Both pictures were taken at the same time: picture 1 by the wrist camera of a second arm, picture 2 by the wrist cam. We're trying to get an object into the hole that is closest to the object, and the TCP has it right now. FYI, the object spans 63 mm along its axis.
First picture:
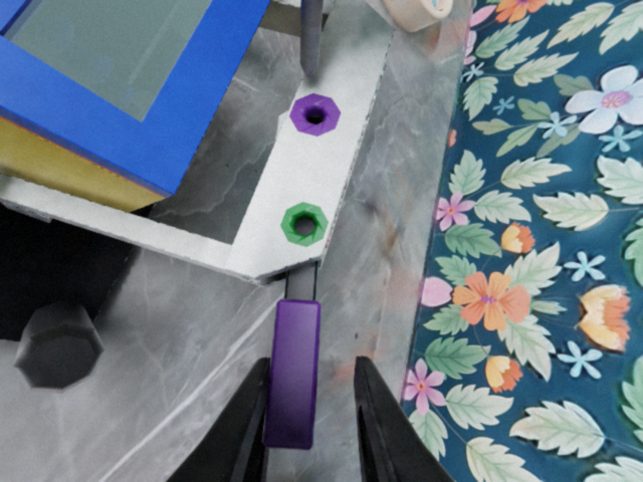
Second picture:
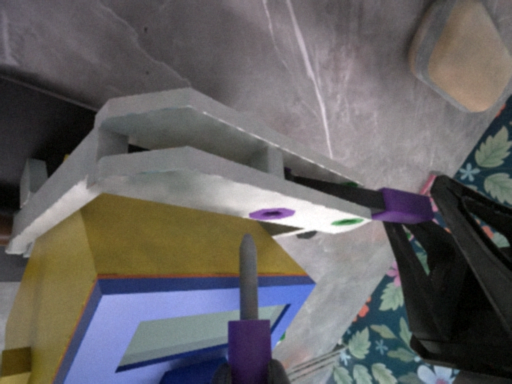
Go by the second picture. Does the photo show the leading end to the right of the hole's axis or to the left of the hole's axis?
left

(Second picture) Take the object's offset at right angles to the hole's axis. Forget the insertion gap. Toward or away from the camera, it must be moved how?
Away from the camera

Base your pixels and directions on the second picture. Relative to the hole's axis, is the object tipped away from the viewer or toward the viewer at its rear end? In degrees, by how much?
6° toward
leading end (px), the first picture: (308, 75)
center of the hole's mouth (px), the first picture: (315, 114)
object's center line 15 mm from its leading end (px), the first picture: (310, 30)
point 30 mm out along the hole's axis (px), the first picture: (313, 32)
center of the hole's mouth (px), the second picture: (271, 214)
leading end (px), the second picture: (247, 234)
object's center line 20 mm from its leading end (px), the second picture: (248, 293)
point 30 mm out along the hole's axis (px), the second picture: (278, 299)
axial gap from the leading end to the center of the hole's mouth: 7.3 mm
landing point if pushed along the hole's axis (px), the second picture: (246, 214)
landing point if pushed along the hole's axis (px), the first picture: (309, 92)
